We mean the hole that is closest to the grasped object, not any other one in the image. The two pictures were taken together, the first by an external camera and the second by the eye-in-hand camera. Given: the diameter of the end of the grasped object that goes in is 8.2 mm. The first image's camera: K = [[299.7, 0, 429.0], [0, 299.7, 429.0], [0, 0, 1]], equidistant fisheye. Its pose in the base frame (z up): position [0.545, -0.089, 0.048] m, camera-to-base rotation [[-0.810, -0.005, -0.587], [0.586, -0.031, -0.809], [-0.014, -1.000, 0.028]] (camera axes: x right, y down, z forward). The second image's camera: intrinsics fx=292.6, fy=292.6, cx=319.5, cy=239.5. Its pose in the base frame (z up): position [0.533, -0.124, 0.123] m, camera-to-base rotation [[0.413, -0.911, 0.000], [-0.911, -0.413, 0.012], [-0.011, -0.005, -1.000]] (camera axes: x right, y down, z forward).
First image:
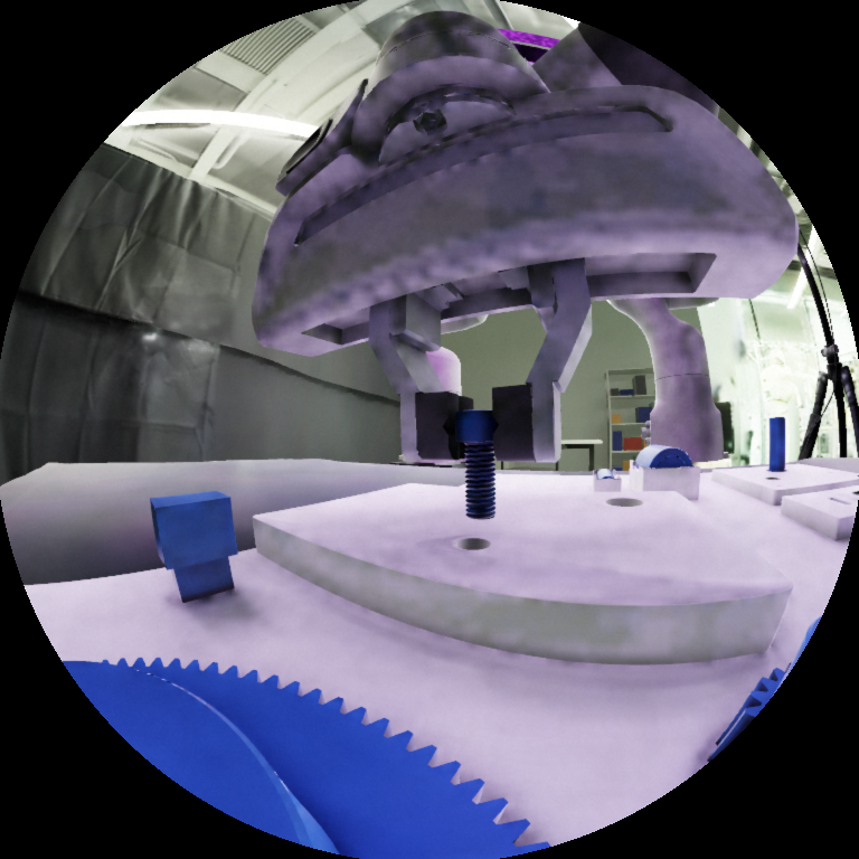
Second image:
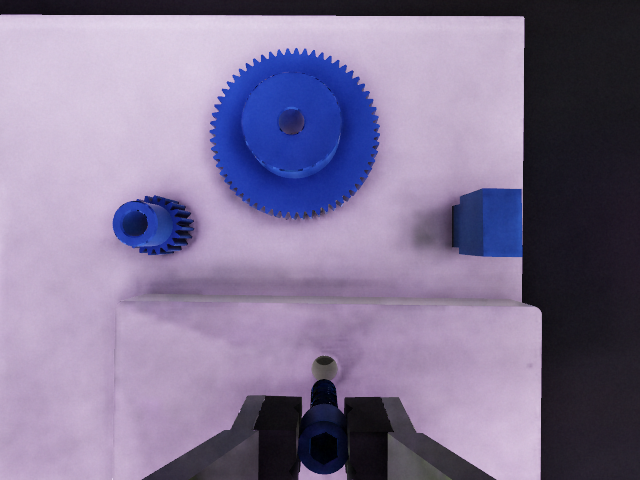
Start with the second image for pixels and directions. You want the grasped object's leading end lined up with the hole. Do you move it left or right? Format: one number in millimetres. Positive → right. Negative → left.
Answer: +0.3

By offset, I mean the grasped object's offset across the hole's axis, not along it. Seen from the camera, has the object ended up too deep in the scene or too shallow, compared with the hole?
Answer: Too deep

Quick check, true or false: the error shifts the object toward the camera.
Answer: False
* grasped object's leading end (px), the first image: [480, 515]
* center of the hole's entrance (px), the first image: [473, 543]
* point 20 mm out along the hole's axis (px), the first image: [473, 468]
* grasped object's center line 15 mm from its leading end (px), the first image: [481, 460]
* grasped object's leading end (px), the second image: [323, 390]
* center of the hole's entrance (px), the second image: [324, 368]
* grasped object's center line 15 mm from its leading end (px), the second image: [323, 417]
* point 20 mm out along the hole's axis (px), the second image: [324, 399]
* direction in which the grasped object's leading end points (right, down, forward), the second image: [0.02, 0.02, 1.00]
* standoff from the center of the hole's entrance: 6.5 mm
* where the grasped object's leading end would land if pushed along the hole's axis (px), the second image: [323, 381]
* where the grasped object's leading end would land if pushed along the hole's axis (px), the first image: [480, 538]
